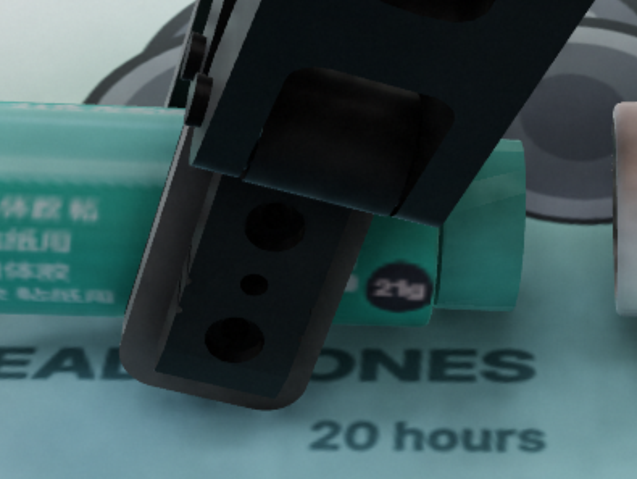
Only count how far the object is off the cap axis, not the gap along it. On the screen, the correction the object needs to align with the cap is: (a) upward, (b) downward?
(a) upward
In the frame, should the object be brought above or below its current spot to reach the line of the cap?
Above
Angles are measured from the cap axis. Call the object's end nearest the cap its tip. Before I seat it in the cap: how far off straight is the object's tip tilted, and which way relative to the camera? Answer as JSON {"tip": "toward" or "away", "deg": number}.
{"tip": "away", "deg": 8}
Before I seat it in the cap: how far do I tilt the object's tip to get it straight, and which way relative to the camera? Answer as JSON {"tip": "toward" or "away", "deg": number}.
{"tip": "toward", "deg": 8}
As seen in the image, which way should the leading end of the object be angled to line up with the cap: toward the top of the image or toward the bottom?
top
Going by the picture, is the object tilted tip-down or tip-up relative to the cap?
tip-down
